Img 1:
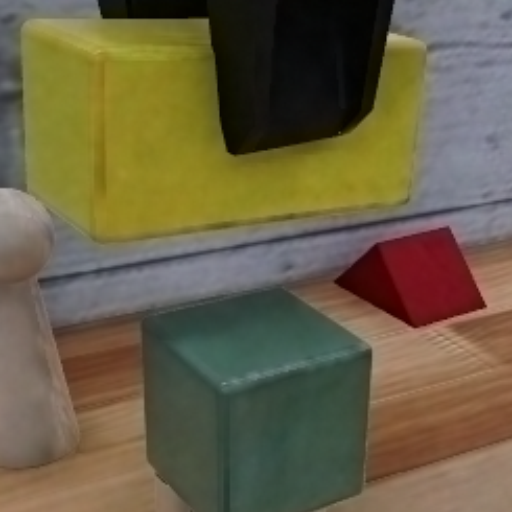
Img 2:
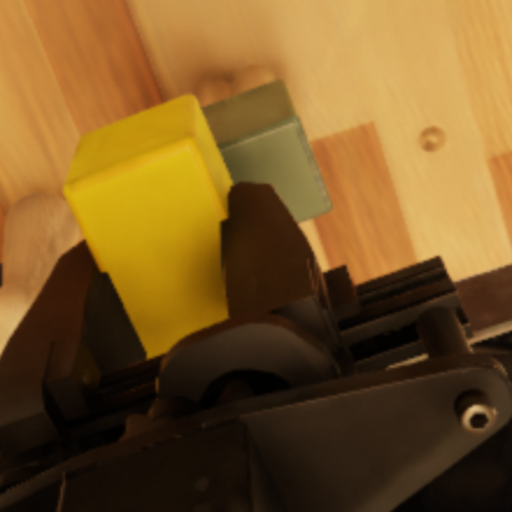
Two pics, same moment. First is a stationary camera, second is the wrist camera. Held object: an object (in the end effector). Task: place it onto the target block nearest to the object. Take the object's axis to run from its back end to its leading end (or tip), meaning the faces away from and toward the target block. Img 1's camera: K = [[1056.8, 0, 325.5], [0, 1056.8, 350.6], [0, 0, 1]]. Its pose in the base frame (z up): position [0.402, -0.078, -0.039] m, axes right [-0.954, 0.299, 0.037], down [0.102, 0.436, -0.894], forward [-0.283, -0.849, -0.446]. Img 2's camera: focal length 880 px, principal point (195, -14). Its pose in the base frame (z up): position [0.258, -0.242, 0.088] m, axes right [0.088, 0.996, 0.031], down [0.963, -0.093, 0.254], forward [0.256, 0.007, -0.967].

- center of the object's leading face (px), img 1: (225, 202)
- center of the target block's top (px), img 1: (254, 328)
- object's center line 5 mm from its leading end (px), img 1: (226, 174)
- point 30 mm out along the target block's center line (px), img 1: (255, 147)
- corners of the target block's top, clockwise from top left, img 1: (135, 313), (283, 281), (378, 344), (219, 386)
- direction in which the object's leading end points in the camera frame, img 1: [-0.08, 0.91, 0.41]
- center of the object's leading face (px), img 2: (185, 224)
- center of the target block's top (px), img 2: (263, 185)
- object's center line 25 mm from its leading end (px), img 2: (184, 282)
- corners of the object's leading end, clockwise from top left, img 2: (77, 134), (193, 89), (288, 310), (178, 351)
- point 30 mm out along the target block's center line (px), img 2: (277, 250)
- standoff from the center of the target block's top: 14.9 mm
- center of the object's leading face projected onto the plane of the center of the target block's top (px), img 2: (184, 194)
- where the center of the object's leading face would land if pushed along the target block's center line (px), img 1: (225, 282)
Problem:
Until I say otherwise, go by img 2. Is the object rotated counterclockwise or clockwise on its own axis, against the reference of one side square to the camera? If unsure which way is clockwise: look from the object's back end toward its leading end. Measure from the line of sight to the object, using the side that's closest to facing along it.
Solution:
counterclockwise
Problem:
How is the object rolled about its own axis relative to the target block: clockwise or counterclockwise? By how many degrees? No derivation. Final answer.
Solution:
counterclockwise, 1 degree
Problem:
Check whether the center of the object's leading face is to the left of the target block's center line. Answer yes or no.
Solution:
yes
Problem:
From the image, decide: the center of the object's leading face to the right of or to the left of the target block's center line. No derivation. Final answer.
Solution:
left
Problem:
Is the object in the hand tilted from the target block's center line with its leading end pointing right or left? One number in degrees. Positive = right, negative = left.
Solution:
1
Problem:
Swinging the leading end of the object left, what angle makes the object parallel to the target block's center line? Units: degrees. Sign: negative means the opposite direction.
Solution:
1
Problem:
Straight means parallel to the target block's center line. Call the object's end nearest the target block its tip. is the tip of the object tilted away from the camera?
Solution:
yes
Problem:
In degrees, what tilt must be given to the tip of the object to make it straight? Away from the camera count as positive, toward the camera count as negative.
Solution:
-3°
